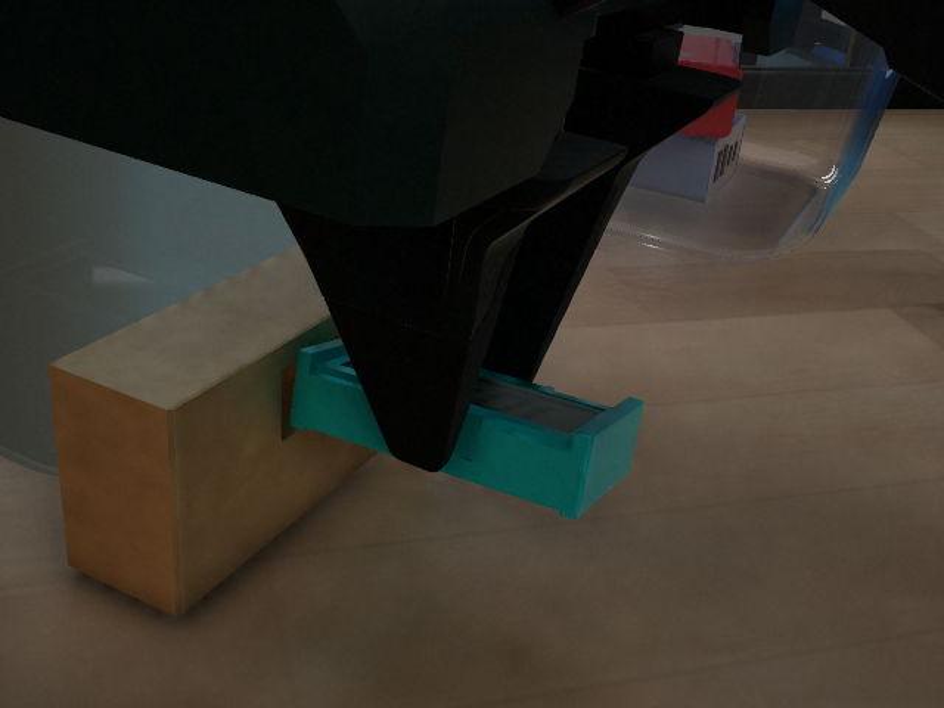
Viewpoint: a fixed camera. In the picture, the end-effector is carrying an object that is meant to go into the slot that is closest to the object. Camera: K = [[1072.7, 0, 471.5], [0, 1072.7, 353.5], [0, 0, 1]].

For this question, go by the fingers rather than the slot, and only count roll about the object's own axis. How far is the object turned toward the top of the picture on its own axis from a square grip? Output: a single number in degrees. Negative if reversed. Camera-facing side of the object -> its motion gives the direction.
+11.4

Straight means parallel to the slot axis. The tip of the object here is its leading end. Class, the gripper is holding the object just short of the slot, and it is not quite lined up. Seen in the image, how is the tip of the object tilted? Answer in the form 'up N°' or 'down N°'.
down 1.8°

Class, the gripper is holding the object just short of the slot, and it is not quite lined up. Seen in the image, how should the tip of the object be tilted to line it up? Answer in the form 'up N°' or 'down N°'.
up 1.8°

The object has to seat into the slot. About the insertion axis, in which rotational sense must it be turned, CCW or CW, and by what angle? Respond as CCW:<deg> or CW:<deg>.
CCW:13.4

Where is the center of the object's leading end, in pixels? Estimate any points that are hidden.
(337, 373)

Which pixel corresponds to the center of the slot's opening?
(329, 374)

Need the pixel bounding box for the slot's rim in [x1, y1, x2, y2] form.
[280, 312, 374, 442]

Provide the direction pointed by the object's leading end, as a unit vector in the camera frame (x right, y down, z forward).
[-0.89, -0.25, 0.38]

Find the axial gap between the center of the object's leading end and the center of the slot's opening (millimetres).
2 mm

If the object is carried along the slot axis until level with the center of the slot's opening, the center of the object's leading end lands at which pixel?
(329, 371)
